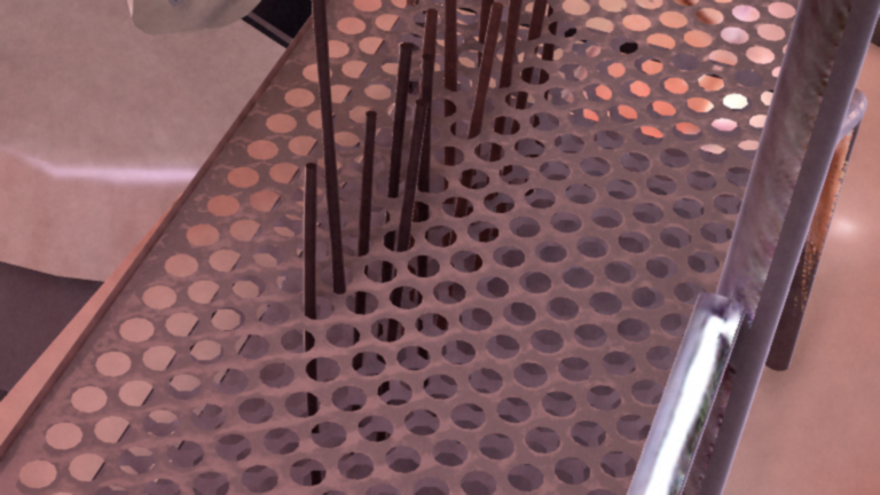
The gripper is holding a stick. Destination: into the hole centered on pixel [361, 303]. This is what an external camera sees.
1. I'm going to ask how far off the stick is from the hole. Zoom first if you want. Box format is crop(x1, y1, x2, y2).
crop(250, 210, 420, 380)
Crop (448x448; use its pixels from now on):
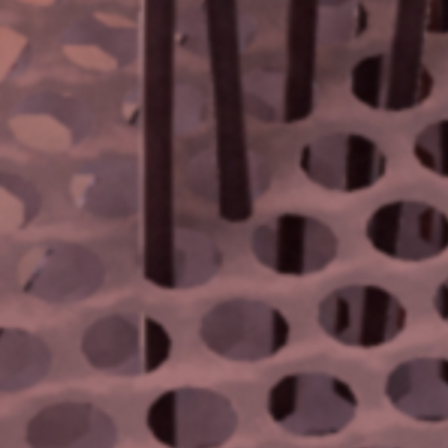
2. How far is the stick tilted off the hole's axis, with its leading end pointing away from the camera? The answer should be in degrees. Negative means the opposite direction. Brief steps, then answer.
If it were straight, the stick would be seen about 46° from end-on
It's seen about 51° from end-on
Its tail end leans 51 - 46 = 5° away from the camera, so its leading end points toward the camera
Answer: -5
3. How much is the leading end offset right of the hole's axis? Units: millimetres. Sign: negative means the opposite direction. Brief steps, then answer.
Leading end at (236, 211), hole at (294, 244)
Gap along the axis ≈ 0.3 mm
Pushed straight in, it lands at (236, 214)
Its miss has a component of 59.5 px left
Scale that way ≈ 10.92 px/mm
Offset = 59.5 / 10.92 = 5.4 mm
Answer: -5.4
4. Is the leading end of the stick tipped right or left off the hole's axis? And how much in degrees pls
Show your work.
Leading end at (236, 211)
10 mm back along its center line: (230, 125)
If it were straight, that would be at (239, 132)
The difference has a component of 9.6 px left
At about 11.04 px/mm, that's 9.6 / 11.04 = 0.9 mm
Its tail end leans asin(0.9 / 10) = 5° that way, so its leading end points right
Answer: Right, 5°
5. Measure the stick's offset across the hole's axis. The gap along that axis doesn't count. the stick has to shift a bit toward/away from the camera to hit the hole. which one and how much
toward, 3.7 mm
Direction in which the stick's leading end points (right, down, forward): [0.03, 0.79, 0.61]
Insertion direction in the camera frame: [-0.06, 0.73, 0.68]
